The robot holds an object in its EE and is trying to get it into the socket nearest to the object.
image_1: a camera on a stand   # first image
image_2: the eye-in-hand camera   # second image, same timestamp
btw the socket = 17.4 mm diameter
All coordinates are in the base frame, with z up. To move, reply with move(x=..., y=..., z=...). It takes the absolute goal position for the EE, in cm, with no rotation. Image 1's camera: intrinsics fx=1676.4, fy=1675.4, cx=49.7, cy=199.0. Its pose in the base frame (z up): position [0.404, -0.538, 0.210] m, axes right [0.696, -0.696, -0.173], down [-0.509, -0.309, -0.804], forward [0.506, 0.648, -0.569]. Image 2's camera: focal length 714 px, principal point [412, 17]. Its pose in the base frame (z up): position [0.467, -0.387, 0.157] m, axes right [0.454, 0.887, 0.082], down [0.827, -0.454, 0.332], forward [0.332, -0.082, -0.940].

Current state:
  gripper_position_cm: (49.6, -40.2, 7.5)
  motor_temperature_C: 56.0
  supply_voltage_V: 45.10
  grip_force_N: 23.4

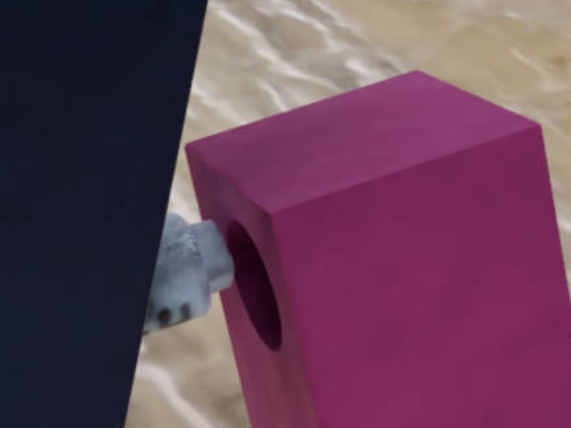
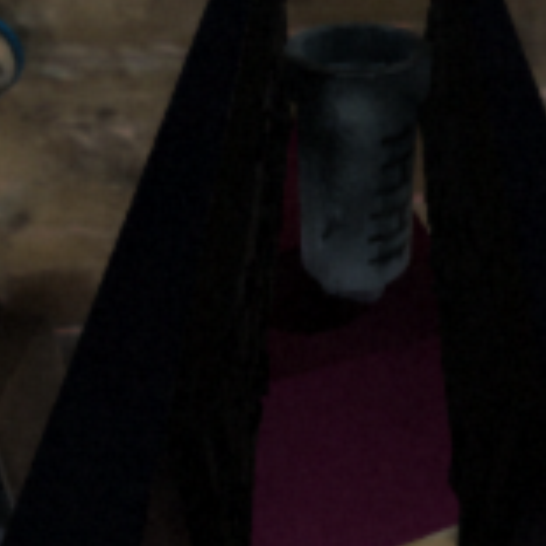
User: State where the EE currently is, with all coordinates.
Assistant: (49.6, -40.2, 7.5)

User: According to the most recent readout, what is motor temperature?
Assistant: 56.0 C

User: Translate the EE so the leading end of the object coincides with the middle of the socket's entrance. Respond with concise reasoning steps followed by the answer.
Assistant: Now at (49.6, -40.2, 7.5)
Move by (-0.1, -0.6, -0.2)
x: 49.6 - 0.1 = 49.5
y: -40.2 - 0.6 = -40.8
z: 7.5 - 0.2 = 7.3
Final answer: move(x=49.5, y=-40.8, z=7.3)
